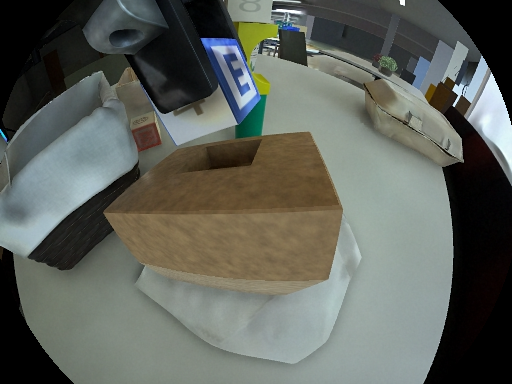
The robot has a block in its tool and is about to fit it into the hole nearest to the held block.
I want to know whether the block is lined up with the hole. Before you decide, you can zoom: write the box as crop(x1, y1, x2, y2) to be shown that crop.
crop(140, 20, 340, 220)
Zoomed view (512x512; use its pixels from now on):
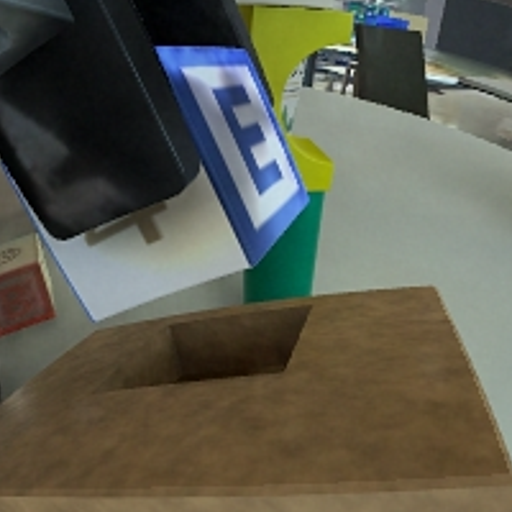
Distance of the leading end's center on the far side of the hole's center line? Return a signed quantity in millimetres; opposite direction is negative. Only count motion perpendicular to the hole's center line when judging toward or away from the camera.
0.0
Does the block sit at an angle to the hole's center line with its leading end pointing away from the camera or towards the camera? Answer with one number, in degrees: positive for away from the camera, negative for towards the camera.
5
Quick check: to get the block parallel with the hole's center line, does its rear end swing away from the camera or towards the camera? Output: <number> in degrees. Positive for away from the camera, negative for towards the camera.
5
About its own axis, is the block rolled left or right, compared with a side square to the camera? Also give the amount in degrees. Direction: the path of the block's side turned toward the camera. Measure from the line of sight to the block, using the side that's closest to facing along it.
Left, 31°
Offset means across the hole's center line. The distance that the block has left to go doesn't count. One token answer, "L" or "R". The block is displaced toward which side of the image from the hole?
R
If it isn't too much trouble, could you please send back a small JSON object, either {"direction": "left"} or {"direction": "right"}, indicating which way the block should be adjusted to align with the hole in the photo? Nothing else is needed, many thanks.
{"direction": "left"}
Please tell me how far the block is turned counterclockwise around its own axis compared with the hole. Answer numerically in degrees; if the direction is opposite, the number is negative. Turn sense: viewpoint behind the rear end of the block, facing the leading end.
-8
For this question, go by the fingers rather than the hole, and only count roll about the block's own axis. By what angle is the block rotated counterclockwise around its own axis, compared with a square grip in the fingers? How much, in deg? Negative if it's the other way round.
-1
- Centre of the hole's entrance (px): (211, 342)
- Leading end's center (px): (206, 255)
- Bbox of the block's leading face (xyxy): [91, 201, 311, 325]
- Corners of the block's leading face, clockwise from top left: (91, 325), (175, 249), (311, 201), (258, 266)
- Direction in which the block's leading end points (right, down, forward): [0.36, 0.72, 0.60]
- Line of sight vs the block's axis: 79°
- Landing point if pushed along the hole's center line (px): (225, 339)
